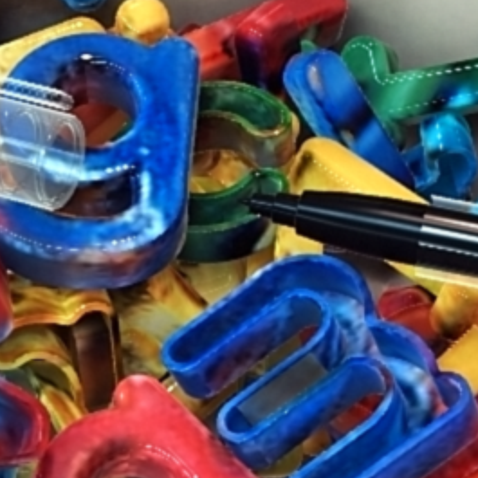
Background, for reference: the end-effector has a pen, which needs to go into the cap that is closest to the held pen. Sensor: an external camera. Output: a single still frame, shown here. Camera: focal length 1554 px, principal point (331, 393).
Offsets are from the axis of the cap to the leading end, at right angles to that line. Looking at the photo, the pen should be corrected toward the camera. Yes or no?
No

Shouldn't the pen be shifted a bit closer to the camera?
No

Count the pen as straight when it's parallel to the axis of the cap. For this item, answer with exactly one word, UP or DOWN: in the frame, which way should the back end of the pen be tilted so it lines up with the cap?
DOWN

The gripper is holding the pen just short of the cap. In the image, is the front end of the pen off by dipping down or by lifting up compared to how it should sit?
down

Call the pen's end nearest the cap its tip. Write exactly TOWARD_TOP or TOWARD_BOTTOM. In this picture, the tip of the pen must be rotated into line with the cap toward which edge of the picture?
TOWARD_TOP

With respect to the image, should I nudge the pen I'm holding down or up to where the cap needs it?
down

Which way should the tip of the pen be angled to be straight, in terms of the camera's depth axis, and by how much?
Away from the camera, 6°

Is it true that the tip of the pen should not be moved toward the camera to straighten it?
Yes
